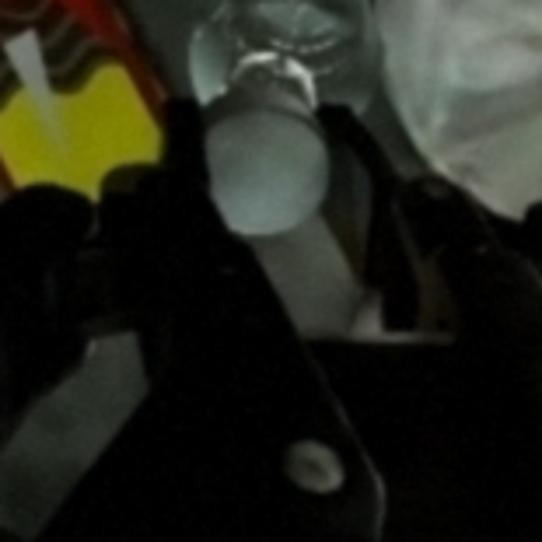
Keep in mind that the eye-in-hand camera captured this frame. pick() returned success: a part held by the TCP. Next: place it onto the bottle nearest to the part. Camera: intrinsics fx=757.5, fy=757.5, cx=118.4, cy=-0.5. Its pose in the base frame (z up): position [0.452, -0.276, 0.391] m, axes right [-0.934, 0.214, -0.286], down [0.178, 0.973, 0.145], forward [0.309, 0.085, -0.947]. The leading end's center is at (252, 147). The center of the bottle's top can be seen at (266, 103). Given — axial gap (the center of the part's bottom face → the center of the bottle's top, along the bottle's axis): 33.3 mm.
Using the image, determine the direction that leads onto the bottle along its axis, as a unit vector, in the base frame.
[0.00, 0.00, -1.00]
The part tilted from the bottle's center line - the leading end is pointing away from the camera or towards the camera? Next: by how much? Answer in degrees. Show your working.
Leading end at (252, 147)
10 mm back along its center line: (260, 169)
If it were straight, that would be at (246, 163)
The difference has a component of 1.1 px away from the camera
At about 4.57 px/mm, that's 1.1 / 4.57 = 0.2 mm
Its rear end leans asin(0.2 / 10) = 1° that way, so its leading end points towards the camera
Answer: Towards, 1°
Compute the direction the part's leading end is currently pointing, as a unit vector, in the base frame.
[0.26, -0.18, -0.95]
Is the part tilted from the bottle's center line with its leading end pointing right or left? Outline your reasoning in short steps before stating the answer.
Leading end at (252, 147)
10 mm back along its center line: (260, 169)
If it were straight, that would be at (246, 163)
The difference has a component of 15.5 px right
At about 5.01 px/mm, that's 15.5 / 5.01 = 3.1 mm
Its rear end leans asin(3.1 / 10) = 18° that way, so its leading end points left
Answer: Left
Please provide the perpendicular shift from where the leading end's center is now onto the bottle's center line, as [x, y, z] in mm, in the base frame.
[0.2, -0.5, 0.0]
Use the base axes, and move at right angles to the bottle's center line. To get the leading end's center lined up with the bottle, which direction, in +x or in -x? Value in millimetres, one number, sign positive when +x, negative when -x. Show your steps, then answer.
Move right ≈ -0.4 mm, along [-0.87, 0.50, 0.00]
Move away from the camera ≈ -0.3 mm, along [0.50, 0.87, 0.00]
x: -0.4 × -0.87 + -0.3 × 0.5 = 0.2 mm
Answer: 0.2
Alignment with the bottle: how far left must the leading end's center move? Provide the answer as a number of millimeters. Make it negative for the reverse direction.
0.4
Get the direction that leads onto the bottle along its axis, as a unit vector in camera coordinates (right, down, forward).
[0.29, -0.15, 0.95]
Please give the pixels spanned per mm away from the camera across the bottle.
3.7
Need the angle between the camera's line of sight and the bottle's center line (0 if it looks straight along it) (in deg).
17°
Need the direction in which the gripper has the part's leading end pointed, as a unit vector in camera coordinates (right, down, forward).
[-0.01, -0.26, 0.96]
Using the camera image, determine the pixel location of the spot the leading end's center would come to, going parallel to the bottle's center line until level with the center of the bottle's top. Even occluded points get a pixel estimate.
(267, 105)
